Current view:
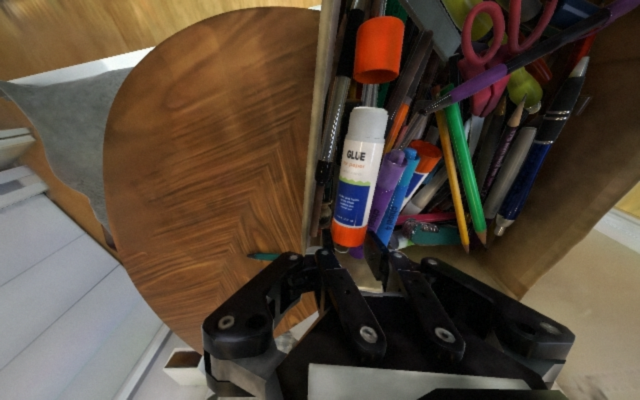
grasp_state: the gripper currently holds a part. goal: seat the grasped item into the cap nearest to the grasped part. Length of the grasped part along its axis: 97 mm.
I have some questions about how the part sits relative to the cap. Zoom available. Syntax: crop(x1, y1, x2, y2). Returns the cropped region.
crop(240, 40, 450, 250)
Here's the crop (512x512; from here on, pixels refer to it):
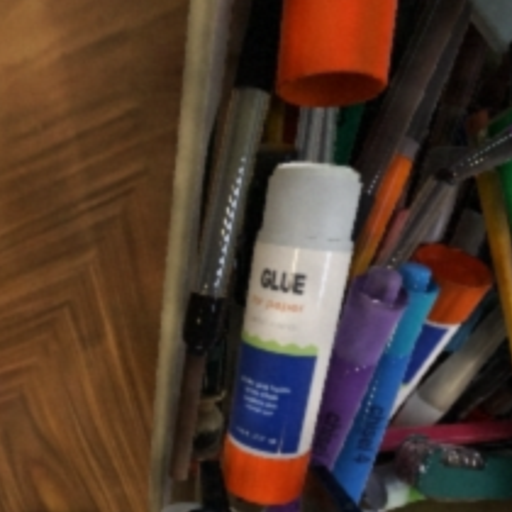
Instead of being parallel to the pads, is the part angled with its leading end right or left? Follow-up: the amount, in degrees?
Right, 1 degree
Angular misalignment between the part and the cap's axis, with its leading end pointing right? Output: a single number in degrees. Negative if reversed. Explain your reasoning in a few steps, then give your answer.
Leading end at (317, 168)
50 mm back along its center line: (287, 351)
If it were straight, that would be at (301, 354)
The difference has a component of 14.5 px left
At about 3.47 px/mm, that's 14.5 / 3.47 = 4.2 mm
Its tail end leans asin(4.2 / 50) = 5° that way, so its leading end points right
So: +5
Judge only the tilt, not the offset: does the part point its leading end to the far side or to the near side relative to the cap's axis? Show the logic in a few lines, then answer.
If it were straight, the part would be seen about 79° from end-on
It's seen about 83° from end-on
Its tail end leans 83 - 79 = 4° to the far side, so its leading end points to the near side
So: Near side
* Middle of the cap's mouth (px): (329, 90)
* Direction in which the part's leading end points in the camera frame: [0.10, -0.94, -0.32]
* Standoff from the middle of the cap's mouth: 19.0 mm
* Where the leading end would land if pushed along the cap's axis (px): (323, 87)
